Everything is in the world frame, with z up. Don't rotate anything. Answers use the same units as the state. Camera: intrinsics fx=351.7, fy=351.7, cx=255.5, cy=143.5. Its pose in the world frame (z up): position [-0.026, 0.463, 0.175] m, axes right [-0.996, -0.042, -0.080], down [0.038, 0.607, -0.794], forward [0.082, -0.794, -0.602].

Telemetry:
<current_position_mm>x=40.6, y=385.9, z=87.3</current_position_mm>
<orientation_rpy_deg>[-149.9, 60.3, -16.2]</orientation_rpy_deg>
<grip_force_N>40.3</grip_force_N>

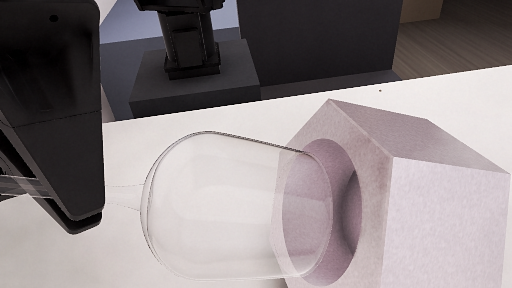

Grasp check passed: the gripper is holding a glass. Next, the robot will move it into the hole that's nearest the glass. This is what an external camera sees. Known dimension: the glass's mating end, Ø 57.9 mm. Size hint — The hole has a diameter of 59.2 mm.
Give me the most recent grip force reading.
40.3 N

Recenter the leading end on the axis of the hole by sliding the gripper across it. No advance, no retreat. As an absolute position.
x=34.6, y=392.6, z=96.3
